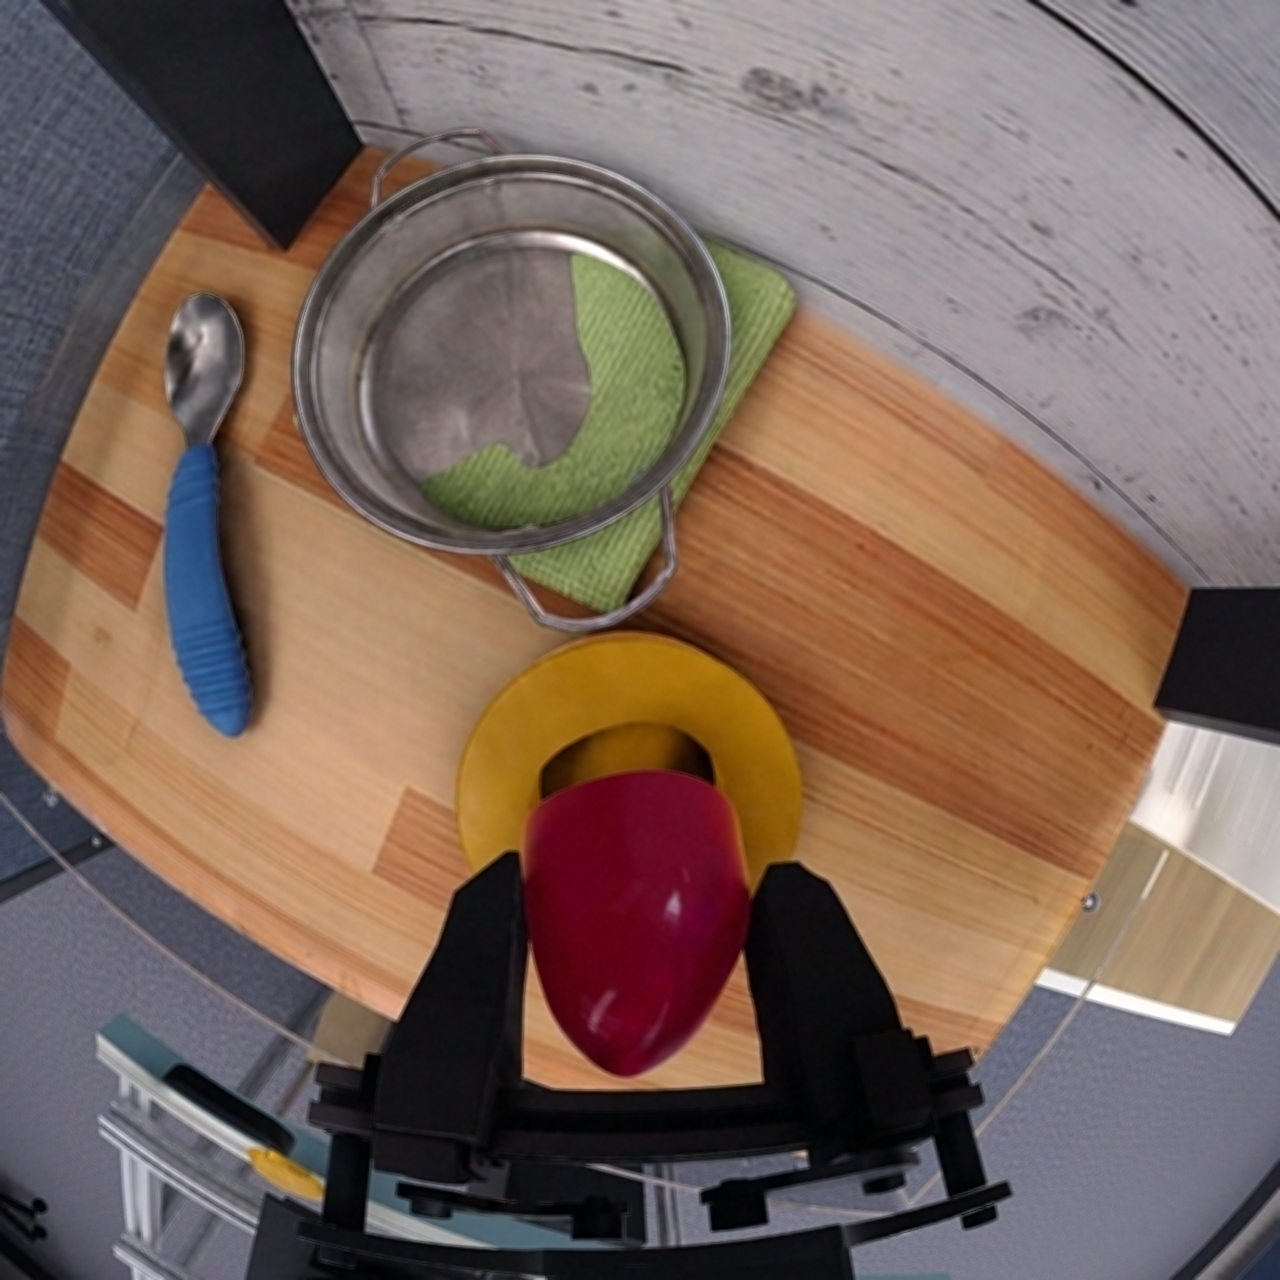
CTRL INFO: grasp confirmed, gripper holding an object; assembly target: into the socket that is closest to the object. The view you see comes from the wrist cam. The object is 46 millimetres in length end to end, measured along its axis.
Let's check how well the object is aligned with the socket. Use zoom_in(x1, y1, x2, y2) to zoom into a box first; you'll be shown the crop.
zoom_in(310, 620, 900, 1210)
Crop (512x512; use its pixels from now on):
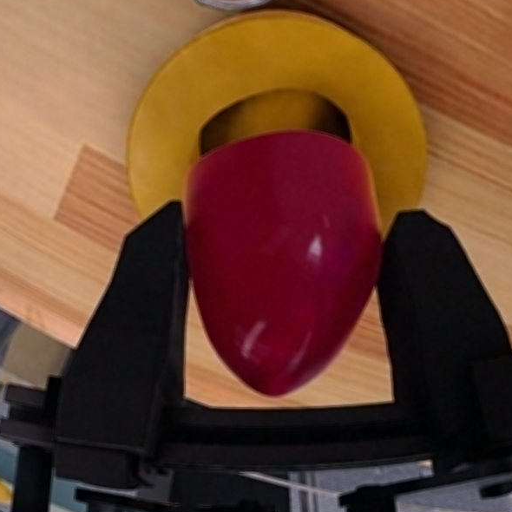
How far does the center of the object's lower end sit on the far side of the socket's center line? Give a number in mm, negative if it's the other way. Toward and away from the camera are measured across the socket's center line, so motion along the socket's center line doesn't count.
0.3
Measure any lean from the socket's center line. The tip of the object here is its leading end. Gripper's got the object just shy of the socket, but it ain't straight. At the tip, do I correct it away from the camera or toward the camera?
Away
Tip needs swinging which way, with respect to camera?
Away from the camera.
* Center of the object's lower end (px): [279, 190]
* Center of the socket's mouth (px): [277, 170]
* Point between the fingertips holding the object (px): [284, 240]
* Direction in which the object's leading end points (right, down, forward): [-0.05, -0.57, 0.82]
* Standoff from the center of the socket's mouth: 13.7 mm
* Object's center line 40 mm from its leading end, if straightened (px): [284, 279]
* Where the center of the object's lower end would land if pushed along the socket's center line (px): [278, 171]
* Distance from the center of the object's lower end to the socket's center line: 0.4 mm
